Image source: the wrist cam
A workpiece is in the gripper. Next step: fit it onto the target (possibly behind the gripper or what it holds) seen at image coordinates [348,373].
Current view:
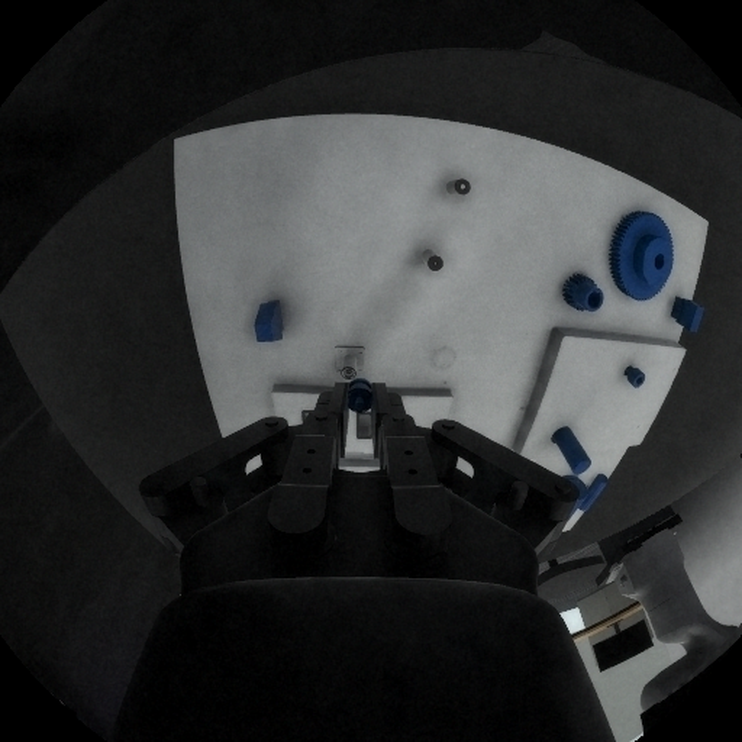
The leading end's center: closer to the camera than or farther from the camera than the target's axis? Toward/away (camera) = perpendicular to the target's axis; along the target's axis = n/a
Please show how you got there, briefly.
Leading end at (359, 390), target at (348, 373)
Gap along the axis ≈ 11.5 mm
Pushed straight on, it lands at (360, 379)
Its miss has a component of 4.6 px farther from the camera
Scale that way ≈ 1.52 px/mm
Offset = 4.6 / 1.52 = 3.0 mm
Final answer: farther
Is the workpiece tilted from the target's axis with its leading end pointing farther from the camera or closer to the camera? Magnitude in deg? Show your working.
Leading end at (359, 390)
20 mm back along its center line: (359, 404)
If it were straight, that would be at (358, 413)
The difference has a component of 8.3 px closer to the camera
At about 1.66 px/mm, that's 8.3 / 1.66 = 5.0 mm
Its back end leans asin(5.0 / 20) = 14° that way, so its leading end points farther from the camera
Final answer: farther, 14°
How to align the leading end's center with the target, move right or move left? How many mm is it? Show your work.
Leading end at (359, 390), target at (348, 373)
Gap along the axis ≈ 11.5 mm
Pushed straight on, it lands at (360, 379)
Its miss has a component of 12.0 px right
Scale that way ≈ 1.77 px/mm
Offset = 12.0 / 1.77 = 6.8 mm
Final answer: left, 6.8 mm
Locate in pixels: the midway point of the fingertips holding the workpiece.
(359, 405)
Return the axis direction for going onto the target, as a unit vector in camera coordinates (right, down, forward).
[-0.01, -0.50, 0.86]
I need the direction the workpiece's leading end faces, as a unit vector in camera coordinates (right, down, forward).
[-0.03, -0.27, 0.96]
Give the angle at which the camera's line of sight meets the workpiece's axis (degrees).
19°
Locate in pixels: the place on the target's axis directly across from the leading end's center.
(347, 384)
